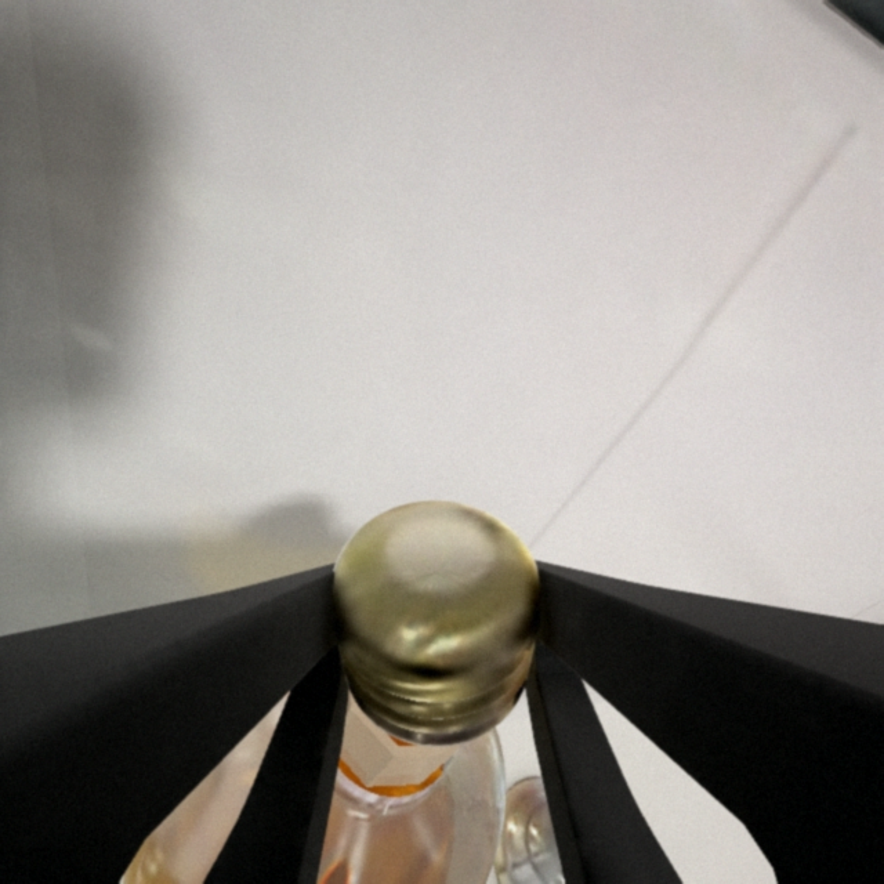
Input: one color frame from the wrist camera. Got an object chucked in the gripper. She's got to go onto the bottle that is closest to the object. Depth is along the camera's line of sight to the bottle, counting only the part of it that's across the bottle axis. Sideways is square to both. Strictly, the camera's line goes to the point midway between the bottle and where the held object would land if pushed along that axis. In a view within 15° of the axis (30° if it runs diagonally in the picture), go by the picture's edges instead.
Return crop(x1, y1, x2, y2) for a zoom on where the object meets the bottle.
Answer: crop(320, 520, 640, 840)
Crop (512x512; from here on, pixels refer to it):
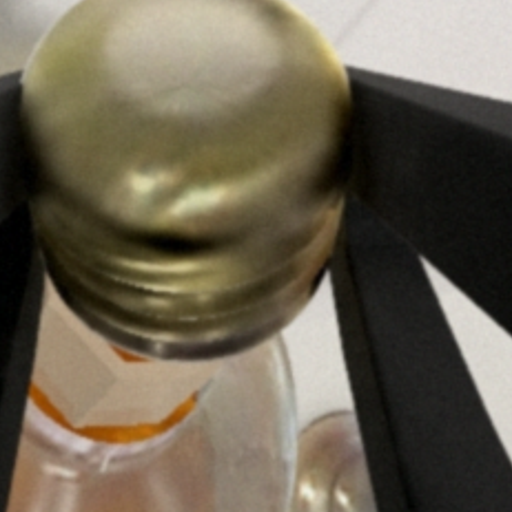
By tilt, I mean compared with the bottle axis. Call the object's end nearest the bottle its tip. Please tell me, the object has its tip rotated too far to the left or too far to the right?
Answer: Too far to the right.
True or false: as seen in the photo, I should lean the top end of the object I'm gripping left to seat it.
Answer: False
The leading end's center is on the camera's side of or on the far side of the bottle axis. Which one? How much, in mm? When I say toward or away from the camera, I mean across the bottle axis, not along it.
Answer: 2.0 mm to the far side
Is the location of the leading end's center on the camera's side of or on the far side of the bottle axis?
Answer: Far side
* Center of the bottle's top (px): [156, 256]
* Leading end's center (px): [186, 200]
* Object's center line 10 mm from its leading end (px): [189, 144]
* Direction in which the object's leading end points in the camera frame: [-0.03, 0.76, 0.65]
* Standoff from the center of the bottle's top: 7.7 mm
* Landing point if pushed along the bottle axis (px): [159, 234]
